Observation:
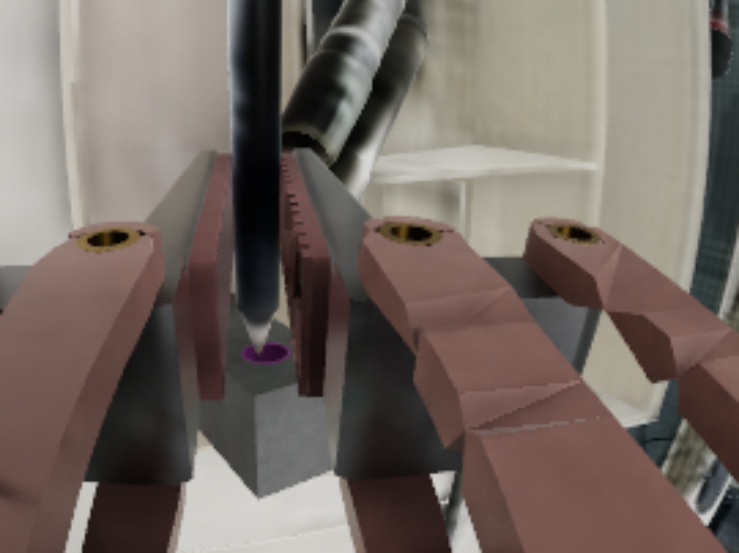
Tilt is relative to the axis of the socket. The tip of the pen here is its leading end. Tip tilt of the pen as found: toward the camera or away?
As found, the tip is tilted 22.4° away from the camera.
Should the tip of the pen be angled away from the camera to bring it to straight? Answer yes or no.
no
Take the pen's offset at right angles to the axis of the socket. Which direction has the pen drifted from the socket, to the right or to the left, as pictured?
It has drifted to the left.
